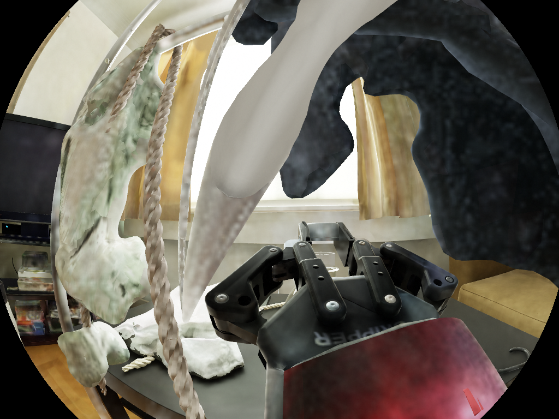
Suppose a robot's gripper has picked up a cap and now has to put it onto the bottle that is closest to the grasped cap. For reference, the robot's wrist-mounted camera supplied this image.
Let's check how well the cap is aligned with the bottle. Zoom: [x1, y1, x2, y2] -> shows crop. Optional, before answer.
[270, 180, 370, 280]
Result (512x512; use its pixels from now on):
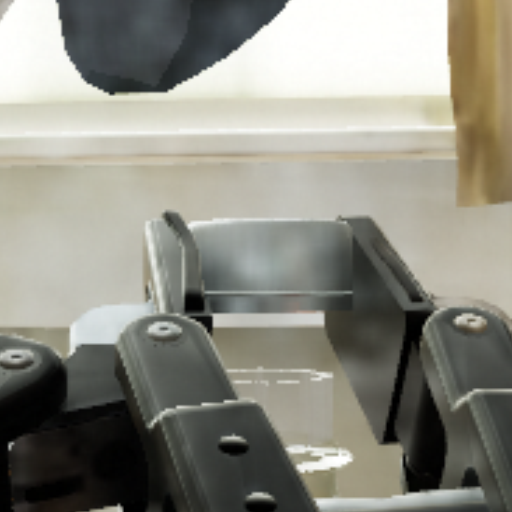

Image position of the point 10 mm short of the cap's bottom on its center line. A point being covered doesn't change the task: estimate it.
(265, 248)

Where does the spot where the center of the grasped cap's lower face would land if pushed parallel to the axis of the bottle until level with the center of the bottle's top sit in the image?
(265, 376)

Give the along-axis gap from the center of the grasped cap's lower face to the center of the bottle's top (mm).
10.8 mm

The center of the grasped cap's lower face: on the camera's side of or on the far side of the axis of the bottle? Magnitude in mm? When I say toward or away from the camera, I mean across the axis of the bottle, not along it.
Hard to tell from this view: somewhere between 15.0 mm to the camera's side and 3.0 mm to the far side. I'd look again from closer, or from another side.

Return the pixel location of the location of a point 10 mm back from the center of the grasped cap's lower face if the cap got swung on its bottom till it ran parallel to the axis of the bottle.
(266, 248)

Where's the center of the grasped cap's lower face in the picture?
(265, 310)

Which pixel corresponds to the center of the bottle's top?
(262, 375)

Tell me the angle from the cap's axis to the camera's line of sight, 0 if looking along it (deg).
88°

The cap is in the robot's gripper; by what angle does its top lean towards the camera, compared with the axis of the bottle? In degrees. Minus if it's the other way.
-1

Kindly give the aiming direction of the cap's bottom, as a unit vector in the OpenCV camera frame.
[0.00, 0.99, -0.13]
